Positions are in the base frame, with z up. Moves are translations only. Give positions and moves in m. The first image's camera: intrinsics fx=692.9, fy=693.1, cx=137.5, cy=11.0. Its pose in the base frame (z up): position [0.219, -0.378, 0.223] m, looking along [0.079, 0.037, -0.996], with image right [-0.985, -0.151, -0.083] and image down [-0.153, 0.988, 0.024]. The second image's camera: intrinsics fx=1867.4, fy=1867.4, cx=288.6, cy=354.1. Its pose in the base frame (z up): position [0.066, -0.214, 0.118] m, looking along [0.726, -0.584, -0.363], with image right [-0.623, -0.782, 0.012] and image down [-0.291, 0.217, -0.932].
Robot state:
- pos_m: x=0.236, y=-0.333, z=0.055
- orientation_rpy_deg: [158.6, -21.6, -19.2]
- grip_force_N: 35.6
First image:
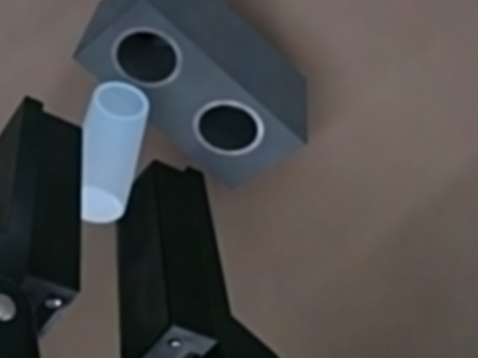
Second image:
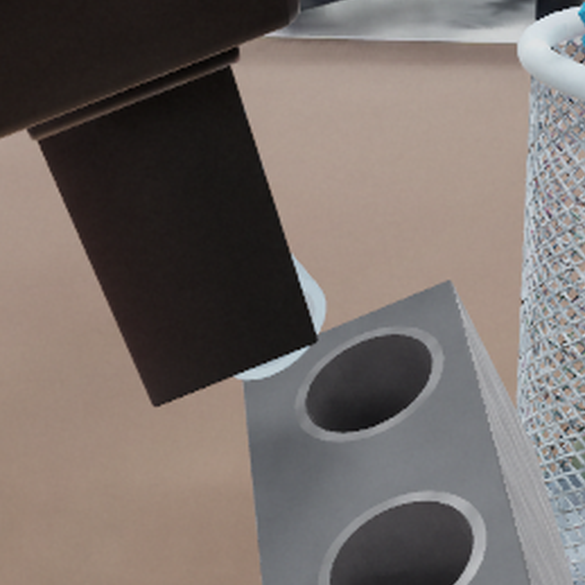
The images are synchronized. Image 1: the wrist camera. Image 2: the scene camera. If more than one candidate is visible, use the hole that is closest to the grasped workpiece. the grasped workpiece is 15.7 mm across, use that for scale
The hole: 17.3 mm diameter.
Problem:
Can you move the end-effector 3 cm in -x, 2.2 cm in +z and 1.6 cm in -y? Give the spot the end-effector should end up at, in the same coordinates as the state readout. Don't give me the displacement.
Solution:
x=0.206, y=-0.349, z=0.077
